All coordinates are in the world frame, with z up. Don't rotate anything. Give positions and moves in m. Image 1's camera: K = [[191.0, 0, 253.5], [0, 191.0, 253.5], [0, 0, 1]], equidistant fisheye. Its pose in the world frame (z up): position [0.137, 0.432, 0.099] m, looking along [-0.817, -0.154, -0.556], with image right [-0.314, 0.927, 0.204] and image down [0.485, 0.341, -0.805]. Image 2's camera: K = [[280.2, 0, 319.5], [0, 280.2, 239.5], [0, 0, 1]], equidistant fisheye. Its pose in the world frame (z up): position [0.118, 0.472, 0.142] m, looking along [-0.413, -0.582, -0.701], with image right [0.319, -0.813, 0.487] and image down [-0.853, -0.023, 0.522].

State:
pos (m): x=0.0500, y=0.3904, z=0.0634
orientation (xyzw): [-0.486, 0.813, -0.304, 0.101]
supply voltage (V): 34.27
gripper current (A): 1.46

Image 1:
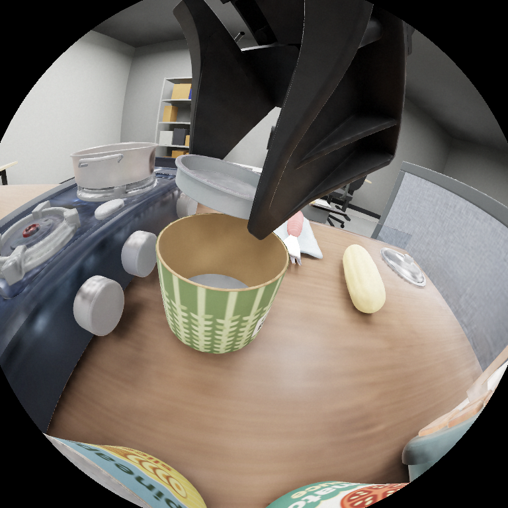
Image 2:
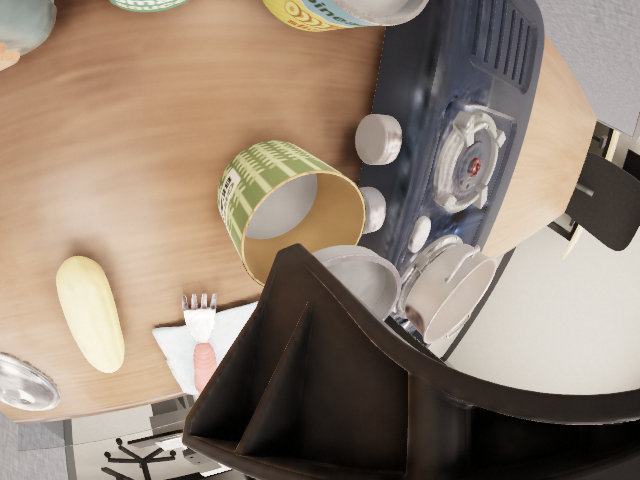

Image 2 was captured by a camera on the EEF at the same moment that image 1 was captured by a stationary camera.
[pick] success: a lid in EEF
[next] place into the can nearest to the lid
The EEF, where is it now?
x=0.0500, y=0.3904, z=0.0634
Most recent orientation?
[-0.486, 0.813, -0.304, 0.101]
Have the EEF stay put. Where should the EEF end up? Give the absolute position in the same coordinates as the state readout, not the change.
x=0.0500, y=0.3904, z=0.0634
